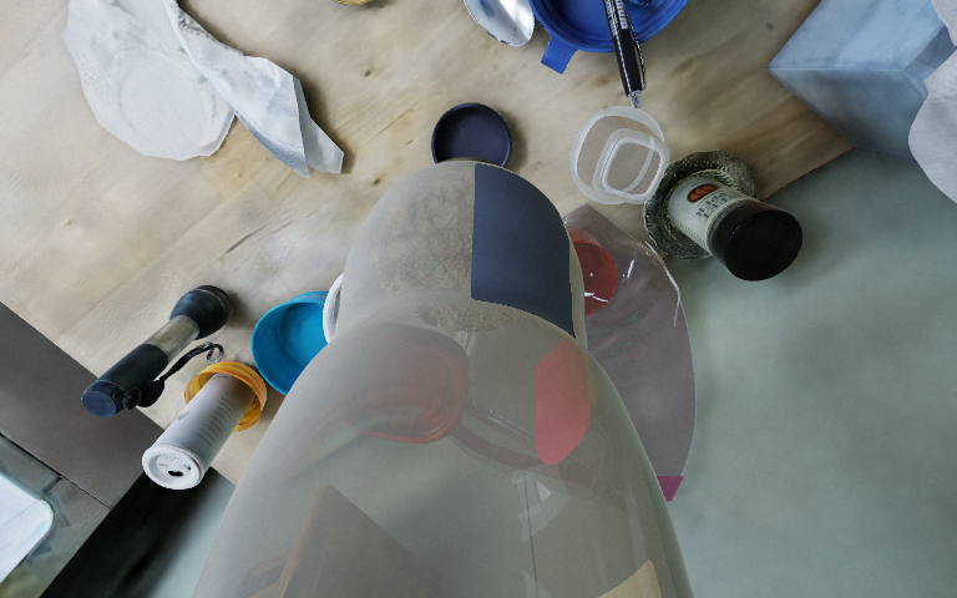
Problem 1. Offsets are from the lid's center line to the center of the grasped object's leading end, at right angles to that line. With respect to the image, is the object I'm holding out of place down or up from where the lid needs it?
down
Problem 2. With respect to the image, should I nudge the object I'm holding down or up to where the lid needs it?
up
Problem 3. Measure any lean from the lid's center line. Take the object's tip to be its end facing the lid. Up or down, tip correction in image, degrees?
Down 9°
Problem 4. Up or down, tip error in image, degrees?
Up 9°
